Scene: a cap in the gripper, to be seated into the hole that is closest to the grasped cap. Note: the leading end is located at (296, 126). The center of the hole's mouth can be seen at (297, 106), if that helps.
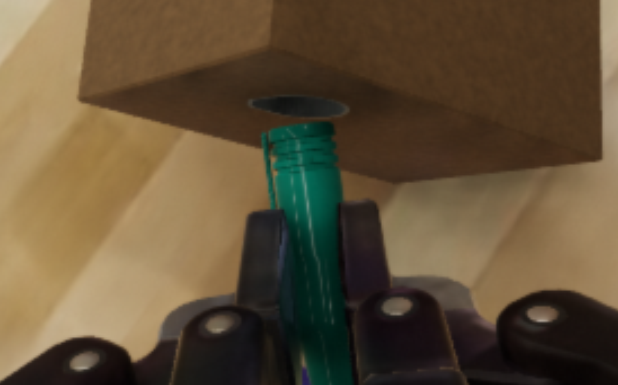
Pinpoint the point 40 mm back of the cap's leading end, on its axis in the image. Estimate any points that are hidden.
(329, 351)

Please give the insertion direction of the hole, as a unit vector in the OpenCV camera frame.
[0.09, -0.96, 0.28]

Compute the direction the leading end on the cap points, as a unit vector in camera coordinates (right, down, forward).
[-0.14, -0.98, 0.14]

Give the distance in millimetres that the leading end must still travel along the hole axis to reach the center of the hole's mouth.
3.8 mm

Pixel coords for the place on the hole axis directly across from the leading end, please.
(296, 127)

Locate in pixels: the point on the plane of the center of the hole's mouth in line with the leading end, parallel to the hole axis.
(298, 106)

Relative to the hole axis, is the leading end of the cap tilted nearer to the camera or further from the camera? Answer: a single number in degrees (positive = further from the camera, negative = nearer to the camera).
-9

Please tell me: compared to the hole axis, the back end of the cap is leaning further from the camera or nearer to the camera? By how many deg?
further, 9 deg

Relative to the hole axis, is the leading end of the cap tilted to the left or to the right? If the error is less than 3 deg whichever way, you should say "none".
left

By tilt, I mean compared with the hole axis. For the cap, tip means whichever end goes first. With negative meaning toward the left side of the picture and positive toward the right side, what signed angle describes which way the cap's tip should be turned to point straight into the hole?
+12°
